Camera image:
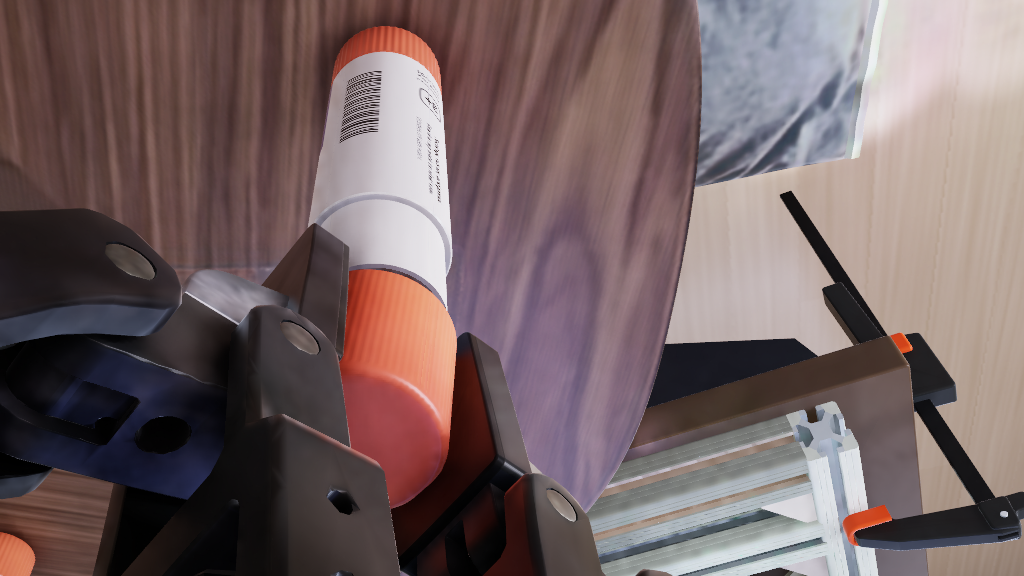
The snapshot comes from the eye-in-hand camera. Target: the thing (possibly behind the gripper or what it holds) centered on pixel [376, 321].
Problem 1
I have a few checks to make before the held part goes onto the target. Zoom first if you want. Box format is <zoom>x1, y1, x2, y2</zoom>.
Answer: <zoom>140, 190, 510, 560</zoom>
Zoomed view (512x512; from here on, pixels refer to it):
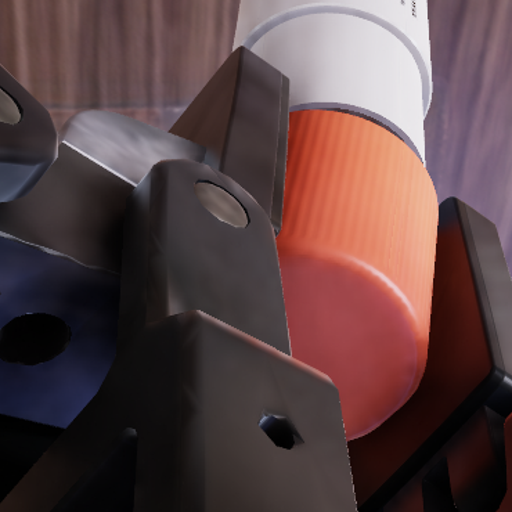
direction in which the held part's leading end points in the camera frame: [-0.02, -0.51, 0.86]
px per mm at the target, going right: 8.4
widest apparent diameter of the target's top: 201 px
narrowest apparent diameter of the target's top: 153 px
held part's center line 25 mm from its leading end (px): [292, 352]
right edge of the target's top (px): [426, 186]
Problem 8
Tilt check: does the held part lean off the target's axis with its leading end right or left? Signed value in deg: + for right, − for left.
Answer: 5
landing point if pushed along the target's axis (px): [323, 178]
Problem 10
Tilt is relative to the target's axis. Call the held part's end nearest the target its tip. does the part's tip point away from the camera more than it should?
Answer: yes
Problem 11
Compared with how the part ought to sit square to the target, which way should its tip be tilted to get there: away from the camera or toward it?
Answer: Toward it
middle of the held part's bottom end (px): [322, 209]
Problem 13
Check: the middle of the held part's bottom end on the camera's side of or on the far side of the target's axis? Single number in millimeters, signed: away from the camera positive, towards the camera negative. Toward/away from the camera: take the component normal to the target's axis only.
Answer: -0.6
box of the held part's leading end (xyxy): [206, 108, 438, 300]
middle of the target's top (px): [326, 182]
